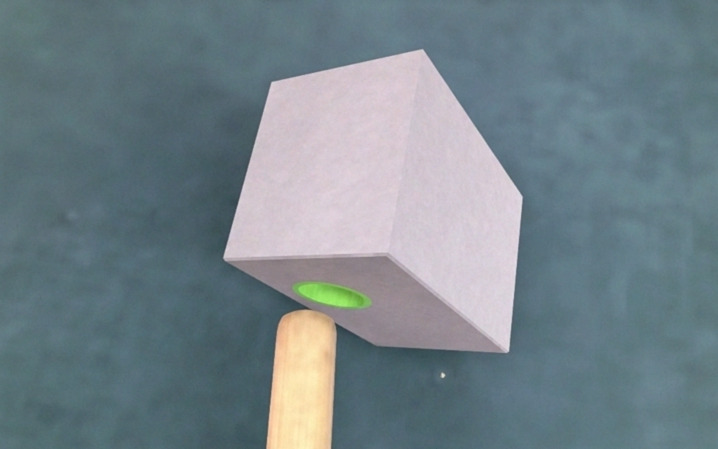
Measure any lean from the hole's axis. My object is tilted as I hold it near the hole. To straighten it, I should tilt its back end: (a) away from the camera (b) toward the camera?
a
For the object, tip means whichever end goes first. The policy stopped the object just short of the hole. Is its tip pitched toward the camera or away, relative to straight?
Its tip is pitched away from the camera.
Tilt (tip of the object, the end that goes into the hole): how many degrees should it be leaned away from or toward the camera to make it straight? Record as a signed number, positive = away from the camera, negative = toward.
-9°
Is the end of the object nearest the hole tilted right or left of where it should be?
left
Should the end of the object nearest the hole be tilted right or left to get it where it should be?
right
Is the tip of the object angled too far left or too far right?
Too far left
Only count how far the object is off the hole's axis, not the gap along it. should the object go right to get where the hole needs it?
yes
